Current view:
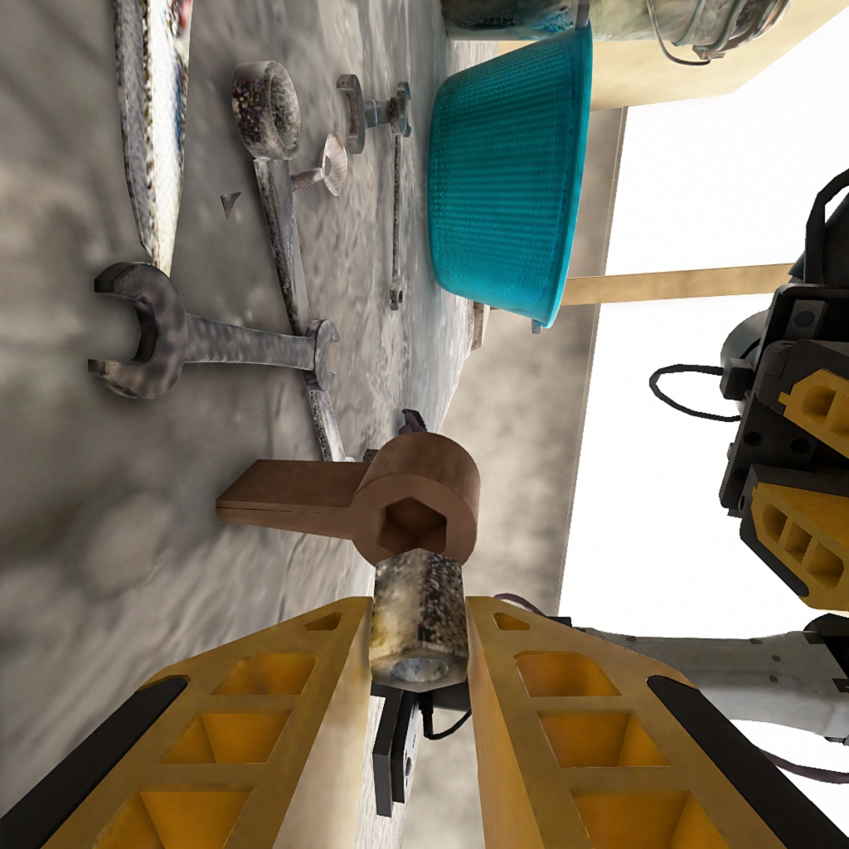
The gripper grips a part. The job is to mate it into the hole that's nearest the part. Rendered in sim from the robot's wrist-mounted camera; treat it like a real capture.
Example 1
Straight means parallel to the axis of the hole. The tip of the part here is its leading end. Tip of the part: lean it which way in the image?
Right
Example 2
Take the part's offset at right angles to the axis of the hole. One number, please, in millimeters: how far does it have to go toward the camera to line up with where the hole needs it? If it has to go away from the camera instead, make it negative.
-5.2 mm
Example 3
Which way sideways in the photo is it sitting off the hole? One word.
right
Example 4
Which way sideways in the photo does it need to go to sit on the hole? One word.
left
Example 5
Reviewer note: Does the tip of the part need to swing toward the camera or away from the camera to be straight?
The tip needs to swing 13° away from the camera.
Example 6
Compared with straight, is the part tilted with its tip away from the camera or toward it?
It's tilted with its tip toward the camera.
